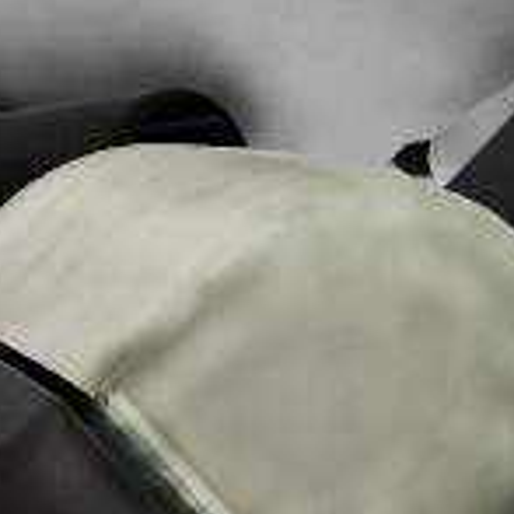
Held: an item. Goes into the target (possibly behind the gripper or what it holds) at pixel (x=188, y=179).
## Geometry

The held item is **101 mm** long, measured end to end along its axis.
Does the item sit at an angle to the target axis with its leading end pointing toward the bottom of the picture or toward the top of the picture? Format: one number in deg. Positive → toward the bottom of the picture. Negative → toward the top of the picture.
-1
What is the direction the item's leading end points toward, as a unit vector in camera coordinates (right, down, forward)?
[-0.63, 0.15, 0.76]
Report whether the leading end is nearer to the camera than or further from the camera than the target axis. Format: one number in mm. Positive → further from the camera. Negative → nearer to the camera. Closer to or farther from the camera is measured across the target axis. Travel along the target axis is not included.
3.4
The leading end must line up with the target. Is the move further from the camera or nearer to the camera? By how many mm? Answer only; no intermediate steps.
3.4 mm nearer
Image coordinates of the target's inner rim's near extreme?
(124, 185)
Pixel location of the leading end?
(388, 161)
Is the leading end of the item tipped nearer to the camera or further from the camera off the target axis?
further
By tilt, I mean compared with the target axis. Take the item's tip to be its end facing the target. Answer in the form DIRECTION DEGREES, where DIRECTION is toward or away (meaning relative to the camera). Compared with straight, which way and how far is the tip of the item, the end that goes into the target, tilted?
away 8
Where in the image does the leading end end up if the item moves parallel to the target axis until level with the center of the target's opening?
(234, 177)
